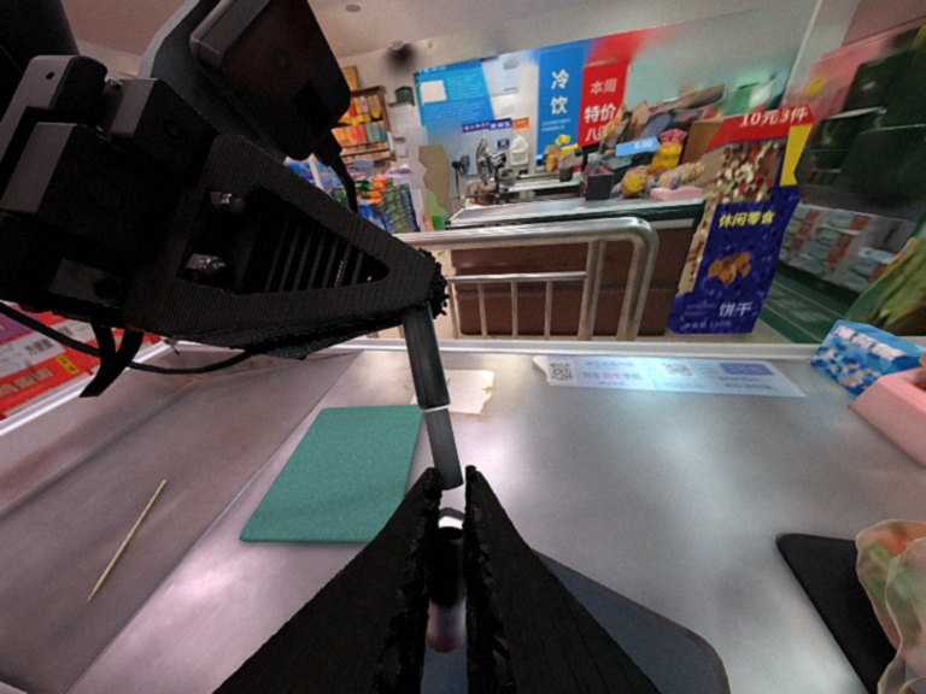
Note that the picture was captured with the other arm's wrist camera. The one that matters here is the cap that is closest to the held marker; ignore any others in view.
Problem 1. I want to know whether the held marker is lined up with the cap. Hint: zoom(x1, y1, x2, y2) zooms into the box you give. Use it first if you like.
zoom(350, 370, 550, 570)
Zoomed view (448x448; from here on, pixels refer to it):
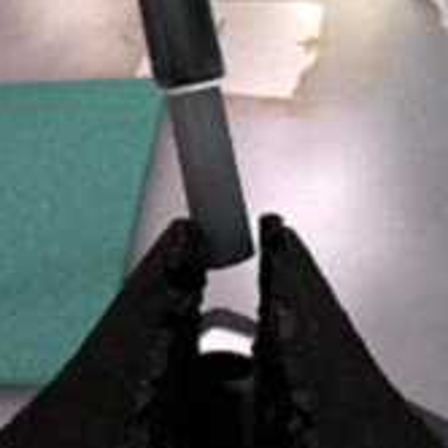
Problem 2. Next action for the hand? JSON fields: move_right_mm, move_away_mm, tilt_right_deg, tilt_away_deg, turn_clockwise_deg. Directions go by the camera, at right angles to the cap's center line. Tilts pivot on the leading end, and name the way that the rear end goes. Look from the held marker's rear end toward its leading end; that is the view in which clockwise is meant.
{"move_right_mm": -0.2, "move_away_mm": -3.6, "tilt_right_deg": 15, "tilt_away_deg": -1, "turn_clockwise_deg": 0}
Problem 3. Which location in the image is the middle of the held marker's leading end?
[227, 260]
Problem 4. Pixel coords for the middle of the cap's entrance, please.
[222, 365]
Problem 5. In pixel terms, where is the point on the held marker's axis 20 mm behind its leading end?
[197, 114]
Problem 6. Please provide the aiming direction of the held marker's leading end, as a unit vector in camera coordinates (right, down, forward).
[0.22, 0.96, -0.19]
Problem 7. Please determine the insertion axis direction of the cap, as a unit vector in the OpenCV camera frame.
[-0.03, 0.98, -0.19]
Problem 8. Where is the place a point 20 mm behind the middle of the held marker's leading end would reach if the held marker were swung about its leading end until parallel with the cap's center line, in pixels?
[233, 110]
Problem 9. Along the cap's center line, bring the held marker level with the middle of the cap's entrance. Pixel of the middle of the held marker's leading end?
[224, 354]
